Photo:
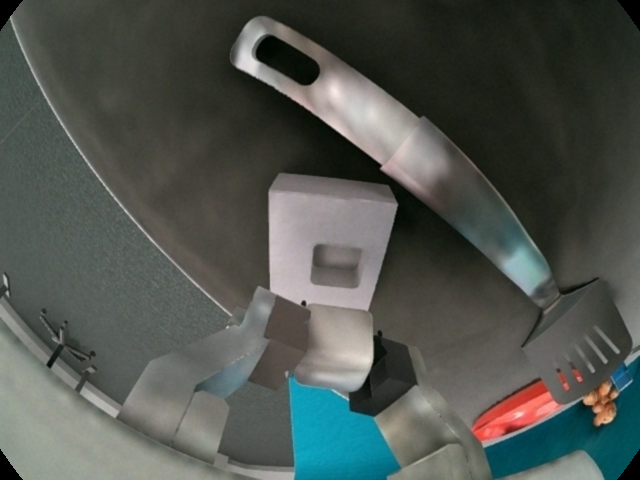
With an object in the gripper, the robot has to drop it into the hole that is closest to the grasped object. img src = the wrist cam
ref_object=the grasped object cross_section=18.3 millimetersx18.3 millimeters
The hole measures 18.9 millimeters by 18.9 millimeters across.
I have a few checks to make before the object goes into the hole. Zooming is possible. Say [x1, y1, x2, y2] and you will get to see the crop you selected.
[250, 190, 460, 400]
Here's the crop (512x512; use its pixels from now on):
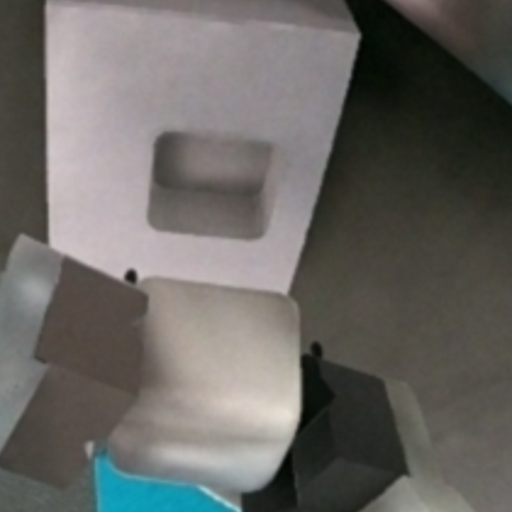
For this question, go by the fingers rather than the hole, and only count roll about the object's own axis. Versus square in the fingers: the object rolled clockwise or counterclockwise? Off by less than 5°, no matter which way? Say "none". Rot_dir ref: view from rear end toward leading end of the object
counterclockwise
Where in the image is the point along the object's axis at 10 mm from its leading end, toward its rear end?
x=201, y=393
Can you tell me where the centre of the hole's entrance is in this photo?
x=213, y=189
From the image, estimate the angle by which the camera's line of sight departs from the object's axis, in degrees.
52
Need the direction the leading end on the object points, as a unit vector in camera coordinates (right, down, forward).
[0.12, -0.55, 0.82]
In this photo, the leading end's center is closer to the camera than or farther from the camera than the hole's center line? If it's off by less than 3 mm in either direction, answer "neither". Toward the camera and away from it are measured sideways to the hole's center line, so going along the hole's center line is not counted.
neither
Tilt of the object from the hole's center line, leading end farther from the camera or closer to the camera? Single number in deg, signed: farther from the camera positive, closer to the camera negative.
-1
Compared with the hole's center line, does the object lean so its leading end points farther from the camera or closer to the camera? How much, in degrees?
1° closer
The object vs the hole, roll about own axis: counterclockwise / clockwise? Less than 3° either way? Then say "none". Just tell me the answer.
none
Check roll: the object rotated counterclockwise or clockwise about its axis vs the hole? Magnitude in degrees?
1° counterclockwise
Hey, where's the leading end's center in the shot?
x=209, y=321
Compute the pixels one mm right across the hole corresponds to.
6.8
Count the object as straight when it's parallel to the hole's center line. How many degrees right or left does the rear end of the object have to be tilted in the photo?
4° right.
